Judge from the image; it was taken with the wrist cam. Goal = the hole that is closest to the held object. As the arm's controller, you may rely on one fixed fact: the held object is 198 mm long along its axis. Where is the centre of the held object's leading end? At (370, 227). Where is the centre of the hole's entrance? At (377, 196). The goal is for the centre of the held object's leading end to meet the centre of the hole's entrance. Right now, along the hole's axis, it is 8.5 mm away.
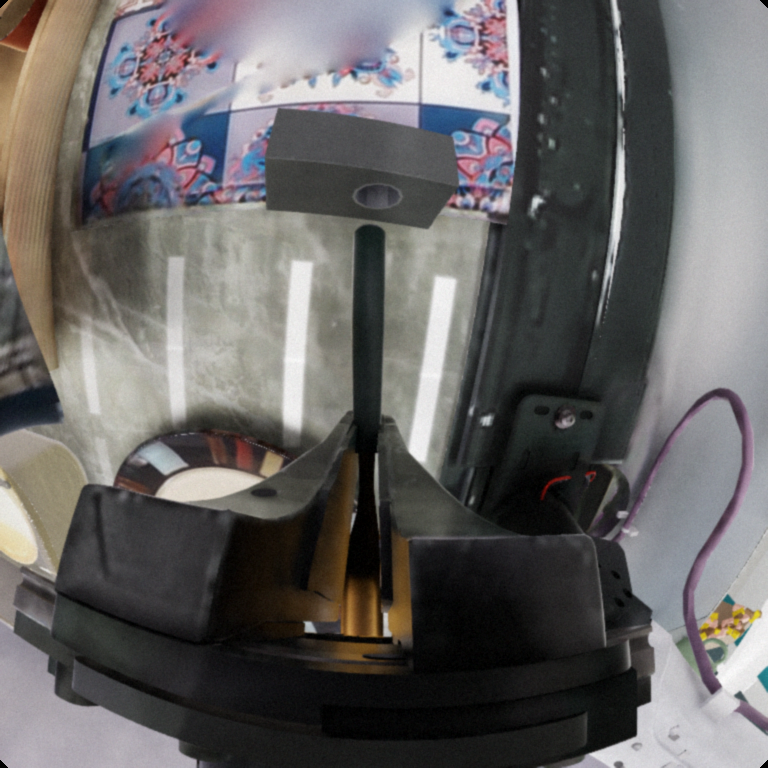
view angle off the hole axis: 52.0°
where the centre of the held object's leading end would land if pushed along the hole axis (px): (370, 211)
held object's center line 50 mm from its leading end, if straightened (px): (367, 343)
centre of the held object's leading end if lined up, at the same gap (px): (377, 213)
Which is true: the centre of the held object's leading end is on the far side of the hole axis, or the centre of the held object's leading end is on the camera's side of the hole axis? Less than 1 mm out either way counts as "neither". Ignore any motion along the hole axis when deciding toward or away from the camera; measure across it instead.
far side
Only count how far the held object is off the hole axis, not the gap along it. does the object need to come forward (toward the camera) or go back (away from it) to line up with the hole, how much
forward, 10.7 mm
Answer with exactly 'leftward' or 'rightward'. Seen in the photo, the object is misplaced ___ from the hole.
leftward
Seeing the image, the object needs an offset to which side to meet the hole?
The right
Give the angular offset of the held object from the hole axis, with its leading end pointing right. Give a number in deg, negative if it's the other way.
-0.2
